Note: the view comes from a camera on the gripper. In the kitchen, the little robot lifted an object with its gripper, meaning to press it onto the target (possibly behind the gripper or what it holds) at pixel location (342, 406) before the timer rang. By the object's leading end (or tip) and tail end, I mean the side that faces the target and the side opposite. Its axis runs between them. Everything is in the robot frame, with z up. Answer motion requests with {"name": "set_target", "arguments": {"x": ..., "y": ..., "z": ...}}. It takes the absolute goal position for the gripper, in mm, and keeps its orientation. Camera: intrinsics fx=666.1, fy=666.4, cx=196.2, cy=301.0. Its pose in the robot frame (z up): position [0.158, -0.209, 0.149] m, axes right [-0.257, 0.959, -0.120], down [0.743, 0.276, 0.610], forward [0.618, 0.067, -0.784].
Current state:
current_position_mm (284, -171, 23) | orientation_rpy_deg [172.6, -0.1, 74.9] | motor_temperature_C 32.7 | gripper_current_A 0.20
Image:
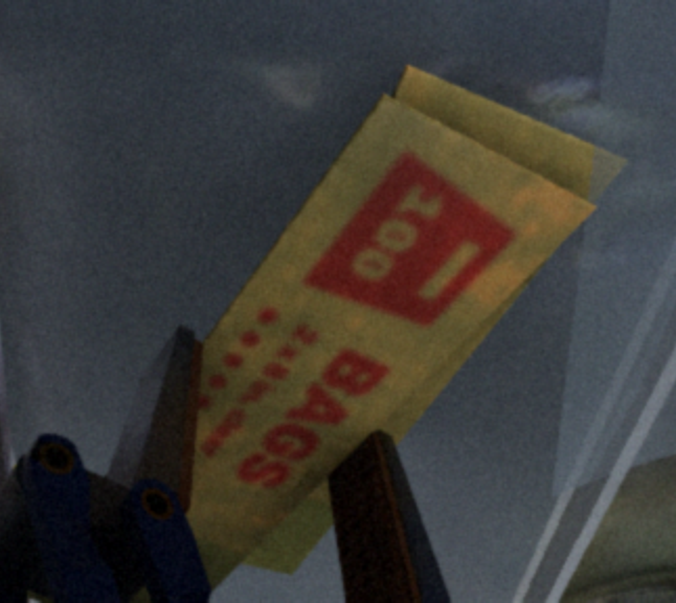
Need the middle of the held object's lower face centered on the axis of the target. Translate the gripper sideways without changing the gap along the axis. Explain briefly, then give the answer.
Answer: Now at (284, -171, 23)
Move by (-2, 28, 0)
x: 284 - 2 = 282
y: -171 + 28 = -143
z: 23 + 0 = 23
Answer: {"name": "set_target", "arguments": {"x": 282, "y": -143, "z": 23}}
